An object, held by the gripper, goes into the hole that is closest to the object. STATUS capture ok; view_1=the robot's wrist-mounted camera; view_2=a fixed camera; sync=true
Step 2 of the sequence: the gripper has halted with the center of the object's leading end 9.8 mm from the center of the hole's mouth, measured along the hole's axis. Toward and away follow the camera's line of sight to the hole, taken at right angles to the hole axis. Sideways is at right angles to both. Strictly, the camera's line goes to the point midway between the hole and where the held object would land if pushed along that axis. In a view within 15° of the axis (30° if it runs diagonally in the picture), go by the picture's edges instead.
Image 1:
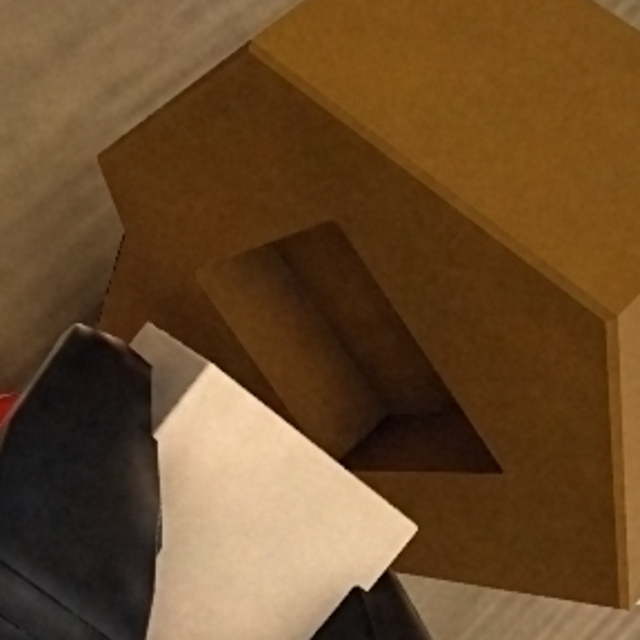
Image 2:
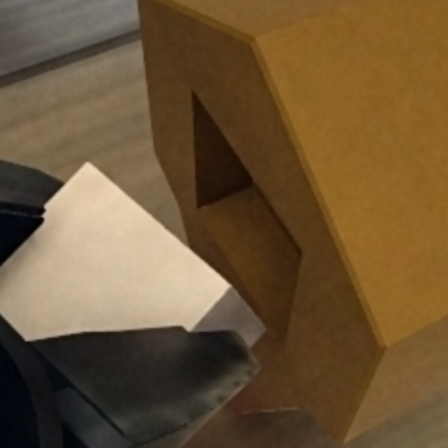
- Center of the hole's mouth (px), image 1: (332, 362)
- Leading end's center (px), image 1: (272, 415)
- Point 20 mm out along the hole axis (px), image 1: (208, 474)
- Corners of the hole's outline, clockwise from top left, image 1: (190, 271), (333, 218), (505, 473), (331, 470)
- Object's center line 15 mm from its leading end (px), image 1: (188, 521)
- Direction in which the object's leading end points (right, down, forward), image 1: [0.61, -0.79, -0.07]
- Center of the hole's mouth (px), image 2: (241, 227)
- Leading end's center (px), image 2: (185, 251)
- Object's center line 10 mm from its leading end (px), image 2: (140, 299)
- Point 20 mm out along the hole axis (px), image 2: (124, 279)
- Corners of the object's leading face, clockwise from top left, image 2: (86, 159), (232, 285), (268, 329), (149, 226)
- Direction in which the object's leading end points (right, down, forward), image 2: [0.66, -0.74, 0.11]
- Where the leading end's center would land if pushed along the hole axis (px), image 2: (241, 227)
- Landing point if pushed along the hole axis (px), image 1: (331, 362)
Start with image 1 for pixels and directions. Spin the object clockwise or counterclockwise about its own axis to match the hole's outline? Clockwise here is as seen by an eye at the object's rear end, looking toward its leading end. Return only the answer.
Counterclockwise
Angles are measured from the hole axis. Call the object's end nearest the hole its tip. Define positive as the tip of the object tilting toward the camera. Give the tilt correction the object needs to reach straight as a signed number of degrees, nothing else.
-23
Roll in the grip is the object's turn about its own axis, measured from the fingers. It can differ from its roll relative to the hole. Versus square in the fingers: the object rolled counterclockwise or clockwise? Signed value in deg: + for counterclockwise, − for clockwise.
0
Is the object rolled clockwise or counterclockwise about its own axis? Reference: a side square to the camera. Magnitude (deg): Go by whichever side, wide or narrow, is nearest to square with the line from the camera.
23° clockwise
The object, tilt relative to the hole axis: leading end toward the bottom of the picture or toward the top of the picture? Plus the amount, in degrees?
9° up
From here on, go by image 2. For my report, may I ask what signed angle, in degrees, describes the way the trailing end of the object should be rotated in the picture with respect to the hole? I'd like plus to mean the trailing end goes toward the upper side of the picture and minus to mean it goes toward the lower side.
+23°
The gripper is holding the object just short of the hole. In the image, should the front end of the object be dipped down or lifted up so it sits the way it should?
down
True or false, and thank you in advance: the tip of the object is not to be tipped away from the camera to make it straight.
False
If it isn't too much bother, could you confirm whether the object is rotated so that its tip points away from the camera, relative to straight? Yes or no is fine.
No
